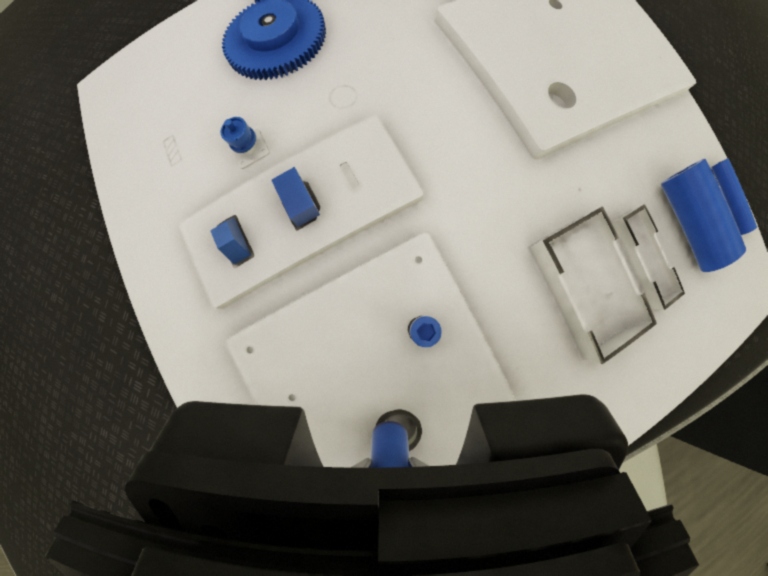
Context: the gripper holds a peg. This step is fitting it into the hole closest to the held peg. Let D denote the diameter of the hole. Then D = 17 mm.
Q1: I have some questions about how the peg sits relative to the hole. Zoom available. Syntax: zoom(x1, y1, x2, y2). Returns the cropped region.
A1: zoom(330, 380, 430, 480)
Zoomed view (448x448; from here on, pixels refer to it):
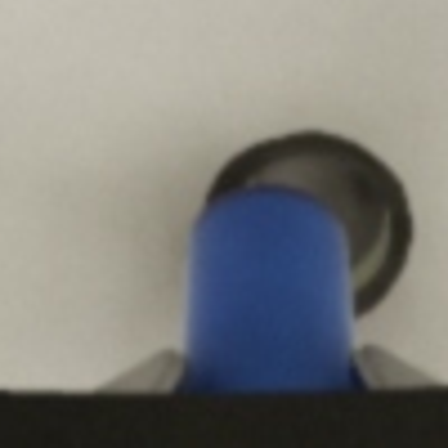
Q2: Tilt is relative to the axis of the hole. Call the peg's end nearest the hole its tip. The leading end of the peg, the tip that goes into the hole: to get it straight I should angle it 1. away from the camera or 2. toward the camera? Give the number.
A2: 1
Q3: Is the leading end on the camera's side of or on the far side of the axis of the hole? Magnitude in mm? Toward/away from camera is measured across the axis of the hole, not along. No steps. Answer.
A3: 0.6 mm to the camera's side
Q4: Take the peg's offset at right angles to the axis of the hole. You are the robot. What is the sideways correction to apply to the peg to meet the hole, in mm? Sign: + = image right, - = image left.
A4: +4.3 mm
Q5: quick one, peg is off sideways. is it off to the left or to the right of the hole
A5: to the left
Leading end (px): [266, 245]
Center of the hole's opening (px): [308, 232]
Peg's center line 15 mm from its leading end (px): [267, 337]
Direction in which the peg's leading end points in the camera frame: [0.01, -0.26, 0.97]
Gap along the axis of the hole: 5.7 mm
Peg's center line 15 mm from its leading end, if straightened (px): [266, 293]
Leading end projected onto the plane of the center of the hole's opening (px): [266, 228]
